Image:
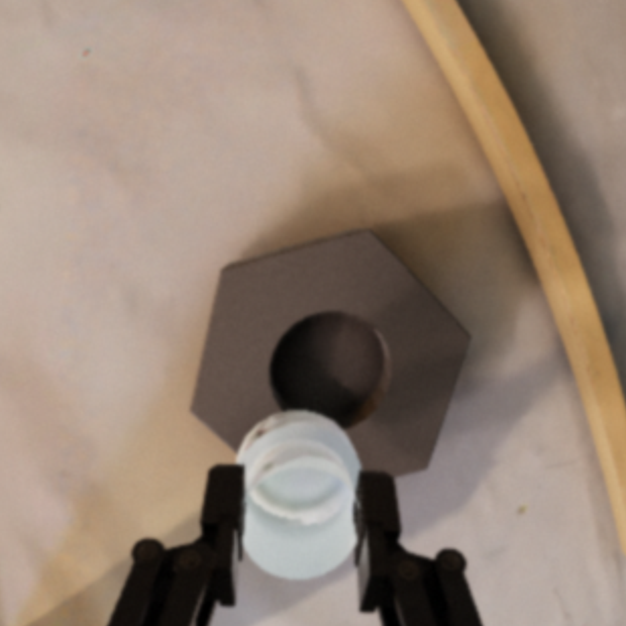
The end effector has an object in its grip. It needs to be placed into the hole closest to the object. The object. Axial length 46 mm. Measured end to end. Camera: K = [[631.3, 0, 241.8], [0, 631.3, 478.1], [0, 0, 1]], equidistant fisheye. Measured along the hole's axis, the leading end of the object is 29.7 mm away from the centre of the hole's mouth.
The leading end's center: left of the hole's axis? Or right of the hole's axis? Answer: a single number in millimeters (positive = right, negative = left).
-16.8

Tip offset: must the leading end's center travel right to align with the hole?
Yes

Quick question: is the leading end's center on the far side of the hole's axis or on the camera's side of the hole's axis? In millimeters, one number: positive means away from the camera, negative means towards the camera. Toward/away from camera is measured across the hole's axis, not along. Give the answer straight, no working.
20.6

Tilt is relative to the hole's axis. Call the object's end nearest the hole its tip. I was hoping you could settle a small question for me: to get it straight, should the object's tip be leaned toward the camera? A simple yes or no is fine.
Yes

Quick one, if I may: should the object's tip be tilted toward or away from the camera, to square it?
Toward

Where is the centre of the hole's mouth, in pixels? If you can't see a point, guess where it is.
[330, 372]

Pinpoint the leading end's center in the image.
[295, 468]

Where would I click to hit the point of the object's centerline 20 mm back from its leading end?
[297, 490]

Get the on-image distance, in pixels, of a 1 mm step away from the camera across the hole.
2.8

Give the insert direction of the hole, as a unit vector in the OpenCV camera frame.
[0.05, -0.38, 0.92]

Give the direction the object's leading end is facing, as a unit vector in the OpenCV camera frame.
[0.06, -0.33, 0.94]

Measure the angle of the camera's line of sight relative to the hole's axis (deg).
14°

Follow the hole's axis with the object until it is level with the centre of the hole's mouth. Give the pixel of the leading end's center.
[293, 437]

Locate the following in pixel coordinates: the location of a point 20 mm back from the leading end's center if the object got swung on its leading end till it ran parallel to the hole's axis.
[297, 494]
